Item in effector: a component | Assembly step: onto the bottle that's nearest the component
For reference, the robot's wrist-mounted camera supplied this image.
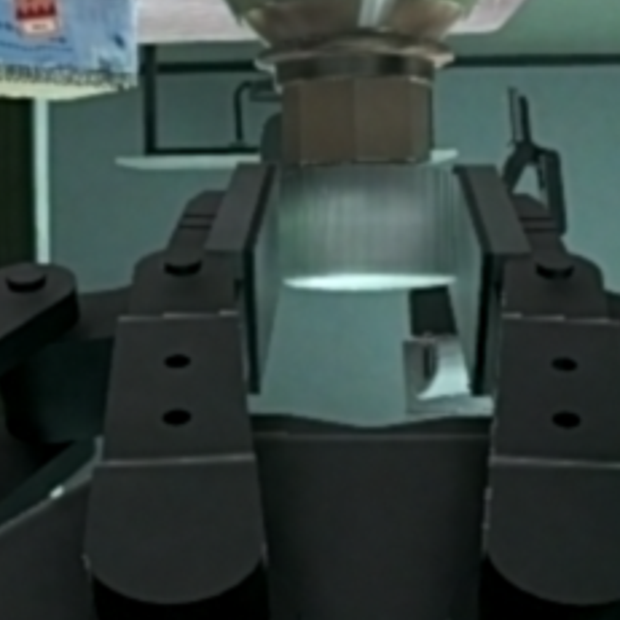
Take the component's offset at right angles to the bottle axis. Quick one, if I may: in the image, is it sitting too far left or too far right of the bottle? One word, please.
right
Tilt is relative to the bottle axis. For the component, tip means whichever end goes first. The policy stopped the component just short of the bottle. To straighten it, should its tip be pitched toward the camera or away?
Its tip should be pitched toward the camera.
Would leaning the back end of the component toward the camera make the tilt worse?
Yes
